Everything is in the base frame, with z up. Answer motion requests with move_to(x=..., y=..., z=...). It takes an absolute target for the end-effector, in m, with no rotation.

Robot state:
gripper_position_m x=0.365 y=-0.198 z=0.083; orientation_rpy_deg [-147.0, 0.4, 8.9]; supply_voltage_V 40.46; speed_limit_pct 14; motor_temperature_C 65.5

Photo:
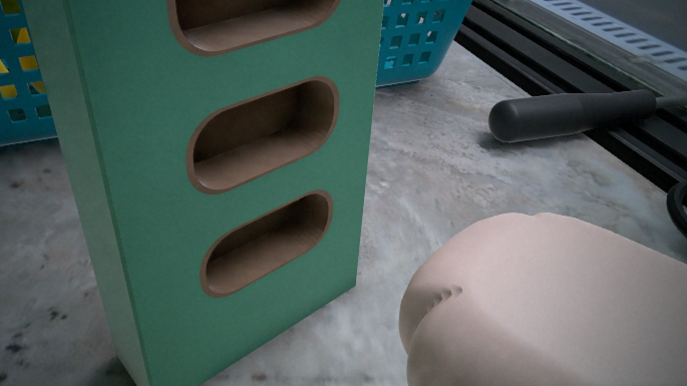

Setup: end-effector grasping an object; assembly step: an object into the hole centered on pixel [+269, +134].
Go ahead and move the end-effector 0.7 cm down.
move_to(x=0.365, y=-0.198, z=0.076)
